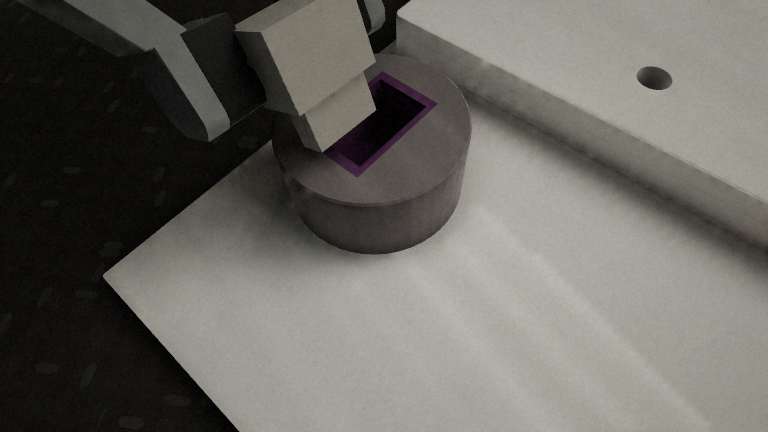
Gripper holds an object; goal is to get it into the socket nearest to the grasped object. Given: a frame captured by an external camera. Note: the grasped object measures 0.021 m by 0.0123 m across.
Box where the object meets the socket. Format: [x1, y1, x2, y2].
[160, 0, 480, 320]
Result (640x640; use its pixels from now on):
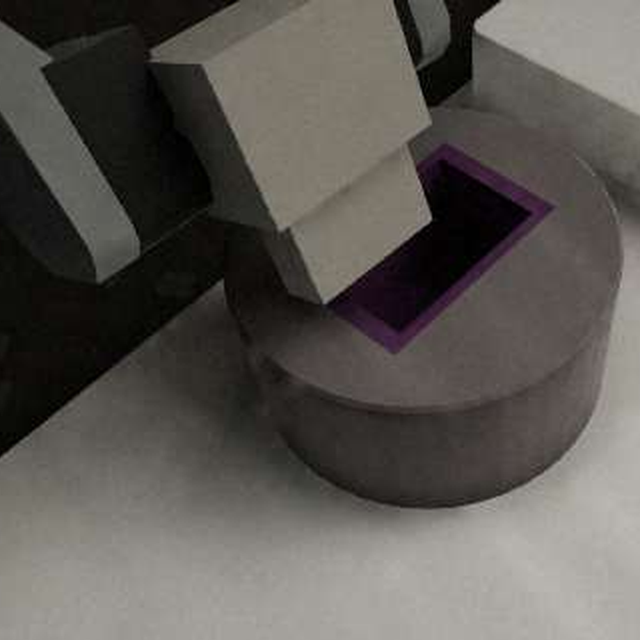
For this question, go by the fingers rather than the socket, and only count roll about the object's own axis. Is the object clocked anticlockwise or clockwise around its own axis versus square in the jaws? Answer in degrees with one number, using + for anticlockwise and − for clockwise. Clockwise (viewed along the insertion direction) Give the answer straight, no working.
0
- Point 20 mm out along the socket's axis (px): [408, 101]
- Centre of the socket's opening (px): [421, 240]
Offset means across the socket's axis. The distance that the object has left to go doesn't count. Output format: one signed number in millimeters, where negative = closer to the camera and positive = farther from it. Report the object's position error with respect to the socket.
-7.4
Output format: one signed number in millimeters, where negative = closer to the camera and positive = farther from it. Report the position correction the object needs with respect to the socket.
7.4
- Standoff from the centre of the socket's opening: 7.1 mm
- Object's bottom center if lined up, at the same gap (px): [417, 196]
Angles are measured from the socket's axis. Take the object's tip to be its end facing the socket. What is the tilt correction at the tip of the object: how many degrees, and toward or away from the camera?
20° away from the camera
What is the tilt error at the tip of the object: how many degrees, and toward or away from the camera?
20° toward the camera
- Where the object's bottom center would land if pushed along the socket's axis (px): [364, 297]
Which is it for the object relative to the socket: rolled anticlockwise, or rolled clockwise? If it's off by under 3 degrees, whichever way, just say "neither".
neither
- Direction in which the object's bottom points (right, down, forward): [0.29, 0.73, 0.62]
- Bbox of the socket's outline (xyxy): [307, 158, 532, 333]
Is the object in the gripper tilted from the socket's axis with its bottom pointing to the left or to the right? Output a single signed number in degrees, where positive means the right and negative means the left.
+12
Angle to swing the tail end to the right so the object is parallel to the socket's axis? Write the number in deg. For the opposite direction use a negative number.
+12
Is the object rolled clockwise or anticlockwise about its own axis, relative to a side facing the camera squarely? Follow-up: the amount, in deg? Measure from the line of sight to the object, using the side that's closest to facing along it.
Anticlockwise, 31 degrees
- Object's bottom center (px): [356, 254]
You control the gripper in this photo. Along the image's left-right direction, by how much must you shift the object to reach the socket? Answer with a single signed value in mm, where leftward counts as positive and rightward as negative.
-7.5 mm
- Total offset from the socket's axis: 10.6 mm
